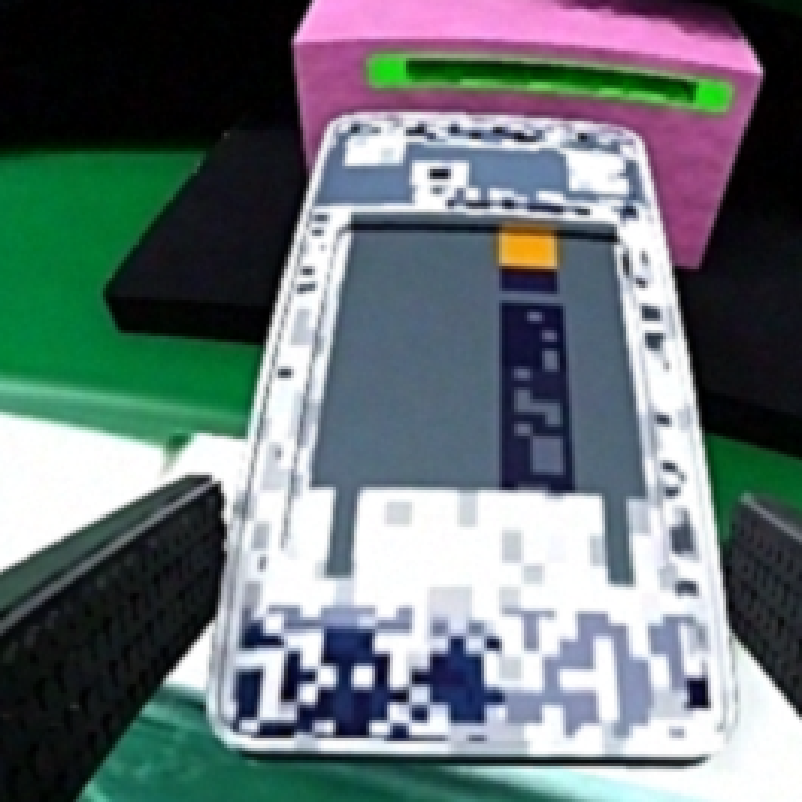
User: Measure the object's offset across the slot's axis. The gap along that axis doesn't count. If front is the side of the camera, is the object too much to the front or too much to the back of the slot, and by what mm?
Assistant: Too much to the back, 3.4 mm.
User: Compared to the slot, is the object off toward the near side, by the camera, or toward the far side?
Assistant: Toward the far side, 3.4 mm.
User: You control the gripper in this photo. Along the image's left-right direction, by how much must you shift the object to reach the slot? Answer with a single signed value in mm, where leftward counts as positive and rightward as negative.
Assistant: -18.3 mm
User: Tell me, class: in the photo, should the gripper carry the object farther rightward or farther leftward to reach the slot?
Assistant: It should carry it farther rightward.
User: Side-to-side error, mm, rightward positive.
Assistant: -18.3 mm
